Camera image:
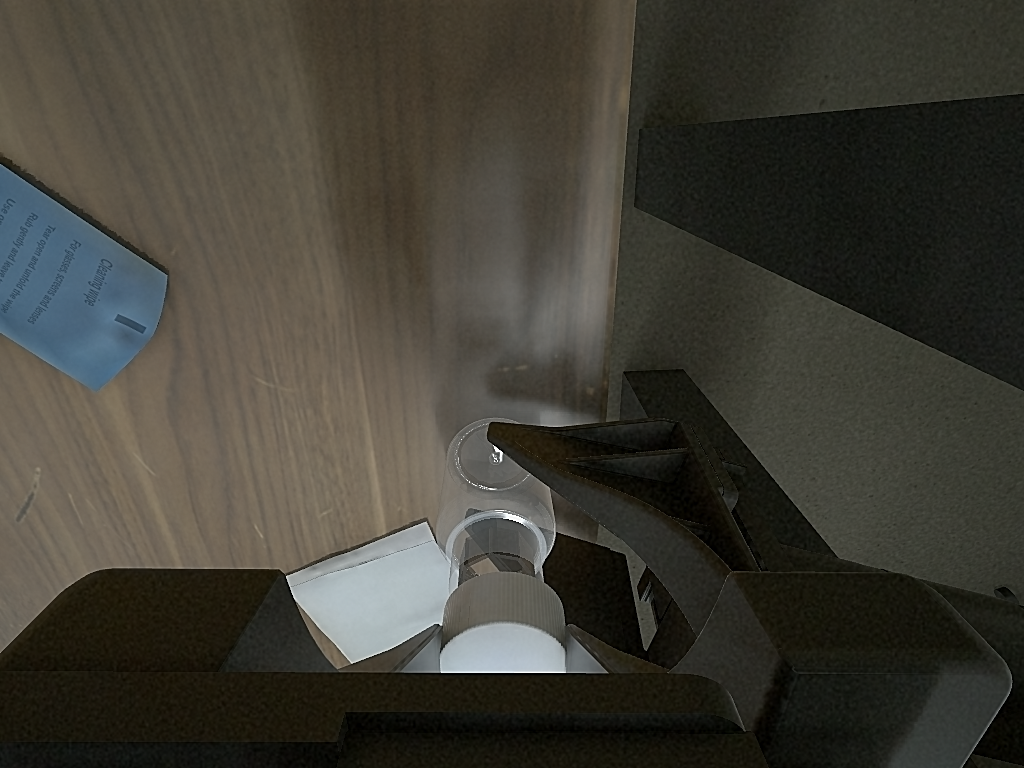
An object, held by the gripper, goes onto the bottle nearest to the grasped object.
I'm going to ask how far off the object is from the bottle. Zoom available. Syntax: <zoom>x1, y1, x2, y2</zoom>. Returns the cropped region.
<zoom>430, 470, 640, 680</zoom>
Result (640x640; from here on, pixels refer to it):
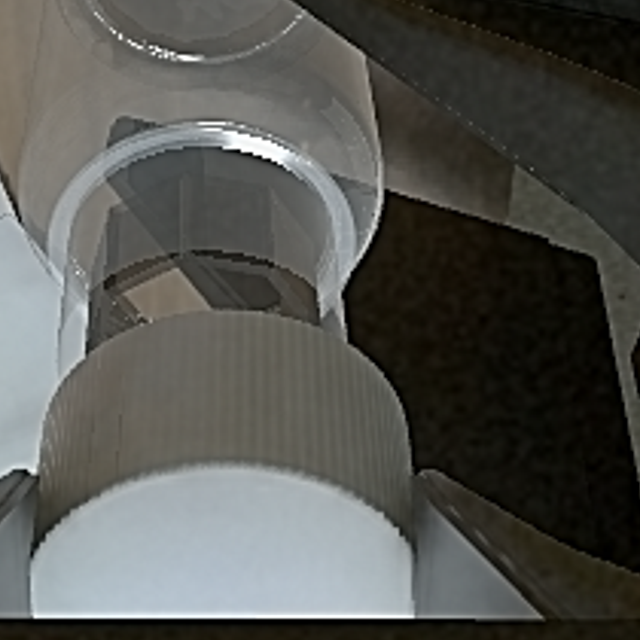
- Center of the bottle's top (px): (201, 342)
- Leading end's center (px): (225, 444)
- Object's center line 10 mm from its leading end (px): (224, 532)
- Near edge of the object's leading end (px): (224, 307)
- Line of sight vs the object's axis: 49°
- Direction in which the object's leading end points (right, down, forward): [-0.01, -0.43, 0.90]
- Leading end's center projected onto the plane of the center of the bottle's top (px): (223, 329)
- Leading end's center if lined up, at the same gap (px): (201, 458)
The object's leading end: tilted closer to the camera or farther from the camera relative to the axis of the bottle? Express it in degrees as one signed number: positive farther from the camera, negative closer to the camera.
0
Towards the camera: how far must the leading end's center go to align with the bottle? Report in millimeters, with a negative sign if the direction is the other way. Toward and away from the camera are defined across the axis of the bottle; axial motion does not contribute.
-2
